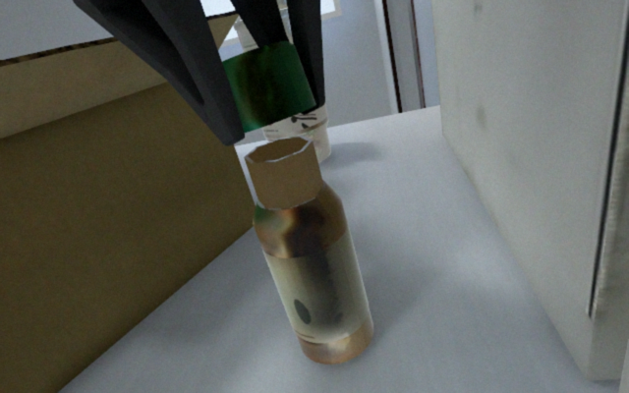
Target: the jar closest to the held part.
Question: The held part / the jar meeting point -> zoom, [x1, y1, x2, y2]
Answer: [210, 20, 380, 190]
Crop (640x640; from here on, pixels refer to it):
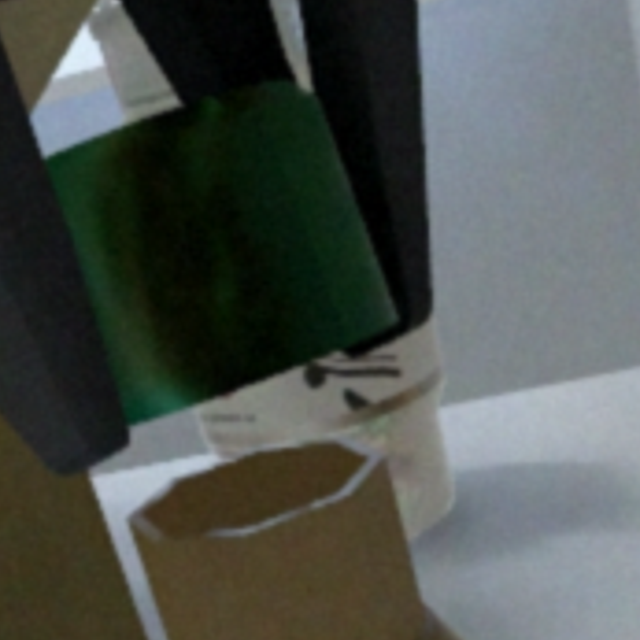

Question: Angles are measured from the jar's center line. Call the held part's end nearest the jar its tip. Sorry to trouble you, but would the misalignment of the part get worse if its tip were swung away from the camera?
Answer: No

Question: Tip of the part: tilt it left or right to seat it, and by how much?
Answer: Left by 4°

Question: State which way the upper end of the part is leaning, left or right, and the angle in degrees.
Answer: Left, 4 degrees

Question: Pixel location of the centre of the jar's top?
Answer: (253, 485)

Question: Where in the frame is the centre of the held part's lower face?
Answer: (239, 377)

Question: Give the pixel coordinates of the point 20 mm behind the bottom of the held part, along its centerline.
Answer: (160, 167)

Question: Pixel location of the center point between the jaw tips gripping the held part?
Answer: (251, 399)

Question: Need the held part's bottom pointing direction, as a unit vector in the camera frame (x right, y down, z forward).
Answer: [0.33, 0.90, 0.28]

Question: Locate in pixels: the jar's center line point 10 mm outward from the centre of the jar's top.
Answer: (225, 390)

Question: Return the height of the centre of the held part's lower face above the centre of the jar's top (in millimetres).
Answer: 11.5 mm

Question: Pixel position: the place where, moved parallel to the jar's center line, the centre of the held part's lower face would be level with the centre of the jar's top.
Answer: (272, 489)

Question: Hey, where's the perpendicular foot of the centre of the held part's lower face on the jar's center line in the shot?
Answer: (220, 375)
